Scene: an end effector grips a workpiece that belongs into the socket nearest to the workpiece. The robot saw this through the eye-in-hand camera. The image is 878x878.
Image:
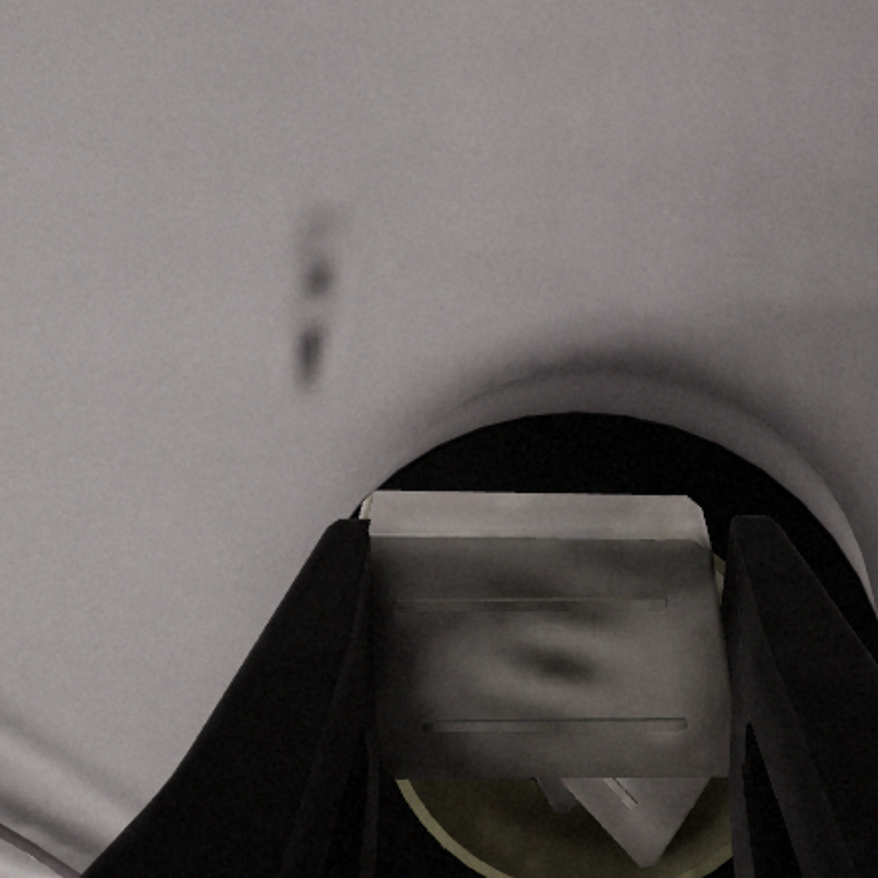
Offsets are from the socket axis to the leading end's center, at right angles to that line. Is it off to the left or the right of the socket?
left
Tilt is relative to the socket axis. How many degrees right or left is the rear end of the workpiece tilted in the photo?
8° right.
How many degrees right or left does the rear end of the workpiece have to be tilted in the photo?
8° left.
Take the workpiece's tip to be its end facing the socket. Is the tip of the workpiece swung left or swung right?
It's swung left.
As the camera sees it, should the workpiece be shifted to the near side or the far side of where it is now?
the far side
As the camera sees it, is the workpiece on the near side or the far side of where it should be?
the near side
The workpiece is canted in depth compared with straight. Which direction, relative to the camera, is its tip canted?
Toward the camera
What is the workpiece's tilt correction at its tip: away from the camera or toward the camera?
The tip needs 6° away from the camera.
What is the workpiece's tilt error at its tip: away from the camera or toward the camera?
The tip is off by 6° toward the camera.
